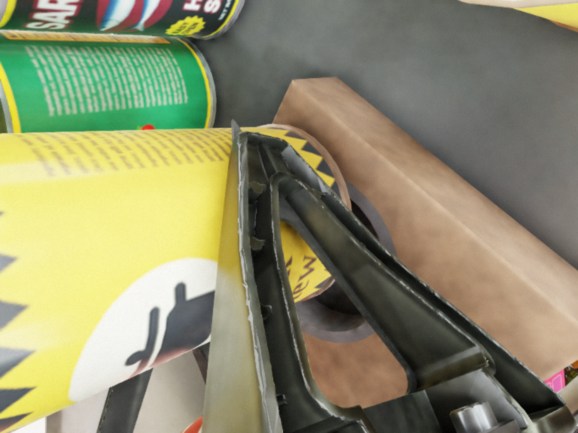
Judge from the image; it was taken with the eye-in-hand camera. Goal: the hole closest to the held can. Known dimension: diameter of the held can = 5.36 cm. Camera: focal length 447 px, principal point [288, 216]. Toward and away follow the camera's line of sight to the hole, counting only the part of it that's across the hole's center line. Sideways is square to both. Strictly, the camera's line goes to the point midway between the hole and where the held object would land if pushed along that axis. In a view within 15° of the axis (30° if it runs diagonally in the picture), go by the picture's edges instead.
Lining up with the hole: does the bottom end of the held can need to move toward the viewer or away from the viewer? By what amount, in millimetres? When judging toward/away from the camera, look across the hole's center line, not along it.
Away, 10.1 mm
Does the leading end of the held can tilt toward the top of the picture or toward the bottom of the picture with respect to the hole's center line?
Down
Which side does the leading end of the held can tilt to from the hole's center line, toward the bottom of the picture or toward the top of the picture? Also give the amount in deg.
Down, 6.4 degrees
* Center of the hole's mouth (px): [313, 257]
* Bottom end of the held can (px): [280, 213]
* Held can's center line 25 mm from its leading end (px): [215, 228]
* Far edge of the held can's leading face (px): [231, 241]
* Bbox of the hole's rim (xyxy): [255, 179, 386, 331]
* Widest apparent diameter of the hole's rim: 161 px
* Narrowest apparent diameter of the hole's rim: 119 px
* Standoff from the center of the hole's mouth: 16.0 mm
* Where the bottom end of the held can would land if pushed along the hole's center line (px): [311, 201]
